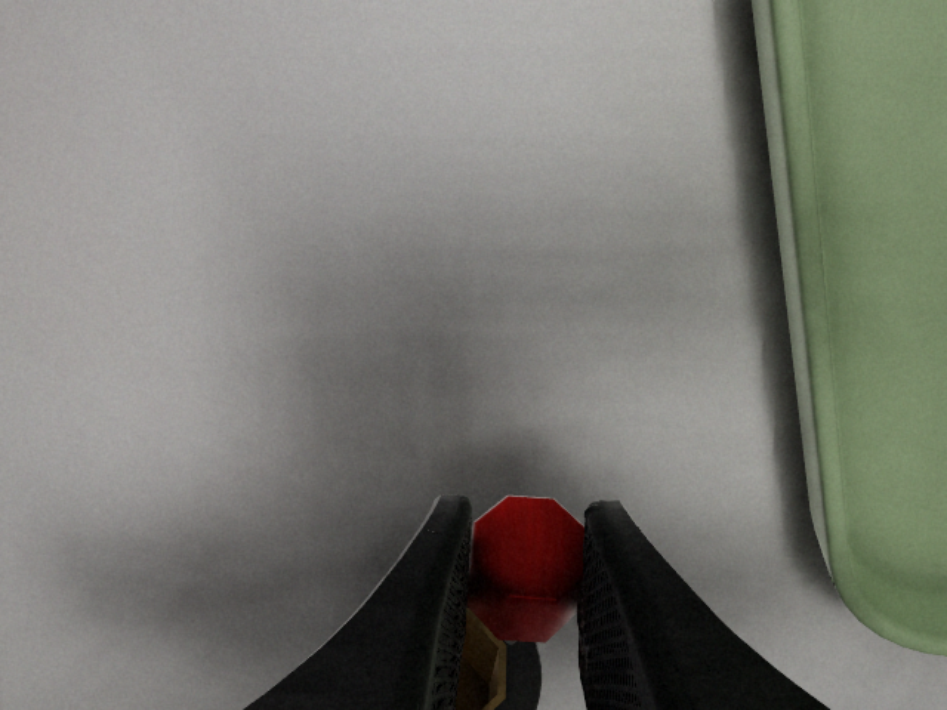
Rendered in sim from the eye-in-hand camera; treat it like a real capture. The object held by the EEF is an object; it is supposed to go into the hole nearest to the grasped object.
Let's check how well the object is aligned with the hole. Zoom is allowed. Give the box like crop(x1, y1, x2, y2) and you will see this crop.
crop(200, 300, 610, 710)
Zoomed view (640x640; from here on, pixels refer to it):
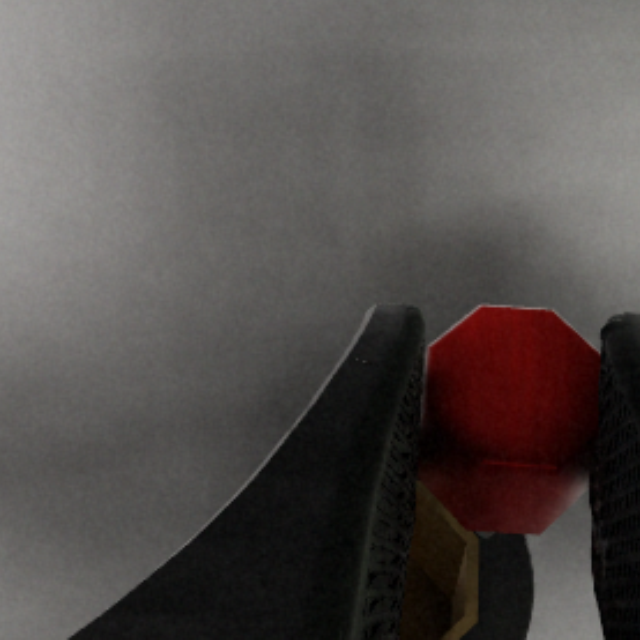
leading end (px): x=484, y=529
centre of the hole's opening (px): x=380, y=572
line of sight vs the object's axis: 22°
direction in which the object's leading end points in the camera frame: [-0.05, 0.67, 0.74]
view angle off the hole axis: 20°
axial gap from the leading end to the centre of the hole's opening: 14.5 mm
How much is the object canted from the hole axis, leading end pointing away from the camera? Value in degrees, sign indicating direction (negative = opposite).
1
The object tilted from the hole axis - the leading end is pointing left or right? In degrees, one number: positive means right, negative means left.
1
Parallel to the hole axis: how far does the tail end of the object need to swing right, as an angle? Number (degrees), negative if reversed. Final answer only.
1
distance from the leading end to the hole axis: 11.2 mm
